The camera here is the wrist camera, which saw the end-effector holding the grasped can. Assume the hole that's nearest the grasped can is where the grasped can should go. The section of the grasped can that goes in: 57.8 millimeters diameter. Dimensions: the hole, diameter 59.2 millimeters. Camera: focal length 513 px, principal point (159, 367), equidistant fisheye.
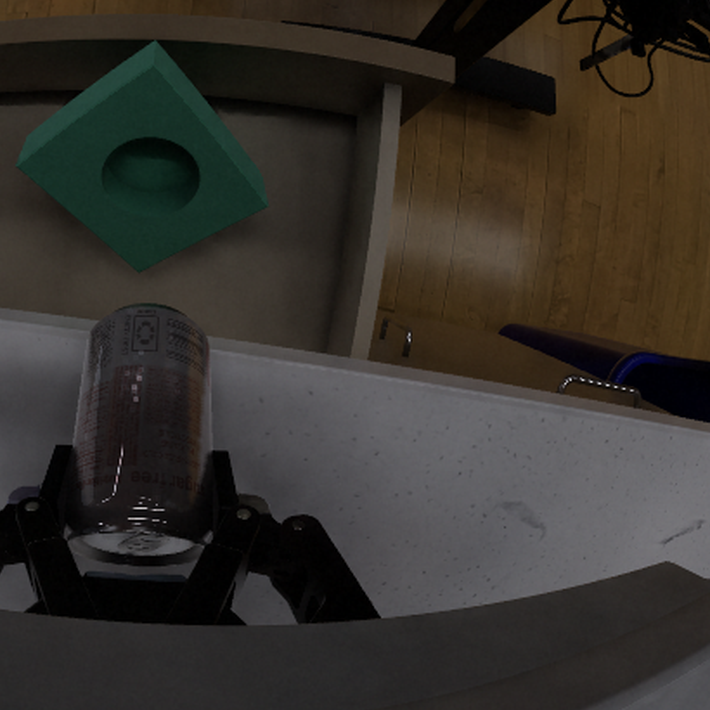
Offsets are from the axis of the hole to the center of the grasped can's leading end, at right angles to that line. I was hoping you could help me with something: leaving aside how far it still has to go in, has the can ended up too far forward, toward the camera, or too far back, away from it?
back

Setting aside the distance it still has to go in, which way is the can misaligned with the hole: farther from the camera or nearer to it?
Farther

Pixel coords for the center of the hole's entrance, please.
(150, 178)

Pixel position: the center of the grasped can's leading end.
(149, 334)

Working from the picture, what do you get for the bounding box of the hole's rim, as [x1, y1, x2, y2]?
[101, 137, 199, 216]

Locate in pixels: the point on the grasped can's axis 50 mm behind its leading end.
(143, 426)

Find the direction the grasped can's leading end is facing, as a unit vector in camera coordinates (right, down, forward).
[0.03, -0.82, 0.57]

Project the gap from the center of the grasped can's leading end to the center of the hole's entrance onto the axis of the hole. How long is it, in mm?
106.1 mm

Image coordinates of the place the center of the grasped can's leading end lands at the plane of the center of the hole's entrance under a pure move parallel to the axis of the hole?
(154, 198)
